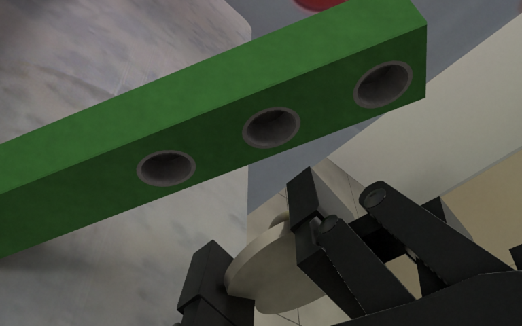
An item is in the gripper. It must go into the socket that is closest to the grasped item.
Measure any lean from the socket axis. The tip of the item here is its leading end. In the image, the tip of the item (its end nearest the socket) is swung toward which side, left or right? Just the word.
left
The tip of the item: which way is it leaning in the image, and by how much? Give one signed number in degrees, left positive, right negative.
8°
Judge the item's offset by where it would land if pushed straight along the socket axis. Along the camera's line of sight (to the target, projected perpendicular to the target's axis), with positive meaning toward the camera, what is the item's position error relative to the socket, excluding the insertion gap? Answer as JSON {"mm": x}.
{"mm": -7.6}
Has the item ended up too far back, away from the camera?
Yes
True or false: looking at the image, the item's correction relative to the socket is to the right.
True
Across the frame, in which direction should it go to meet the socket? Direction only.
right
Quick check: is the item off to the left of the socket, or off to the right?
It's off to the left.
